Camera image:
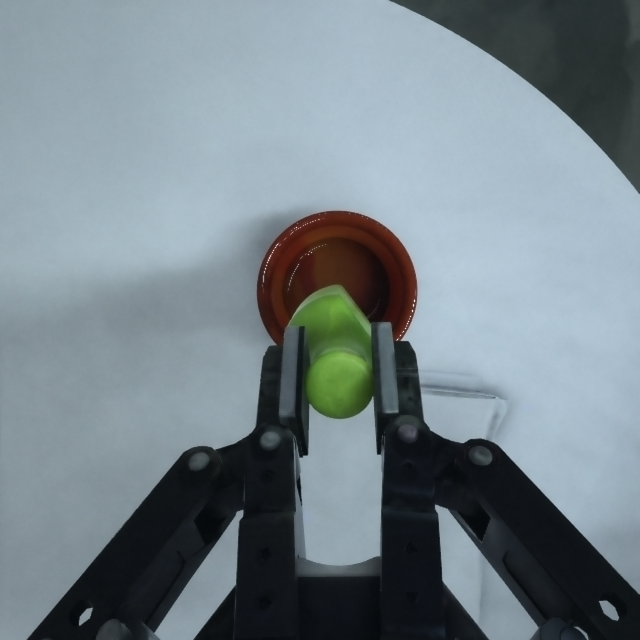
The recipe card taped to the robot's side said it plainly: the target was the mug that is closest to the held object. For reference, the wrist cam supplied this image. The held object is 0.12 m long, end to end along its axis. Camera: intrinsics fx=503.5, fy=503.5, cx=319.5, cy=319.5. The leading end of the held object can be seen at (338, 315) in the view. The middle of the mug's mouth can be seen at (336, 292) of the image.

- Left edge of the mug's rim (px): (263, 292)
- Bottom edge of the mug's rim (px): (336, 365)
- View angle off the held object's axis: 10°
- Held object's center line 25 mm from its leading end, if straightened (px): (339, 318)
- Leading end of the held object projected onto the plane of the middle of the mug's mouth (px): (338, 314)
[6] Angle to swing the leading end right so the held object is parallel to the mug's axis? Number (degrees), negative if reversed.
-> -1
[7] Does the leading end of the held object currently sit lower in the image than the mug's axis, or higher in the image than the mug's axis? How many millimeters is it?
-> 12.4 mm lower
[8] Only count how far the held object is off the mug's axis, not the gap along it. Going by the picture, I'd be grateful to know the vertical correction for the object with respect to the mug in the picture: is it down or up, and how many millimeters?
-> Up, 12.4 mm
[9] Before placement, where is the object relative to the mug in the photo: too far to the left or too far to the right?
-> It's too far to the right.
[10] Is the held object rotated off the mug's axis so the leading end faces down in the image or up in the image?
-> Up
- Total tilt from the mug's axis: 7°
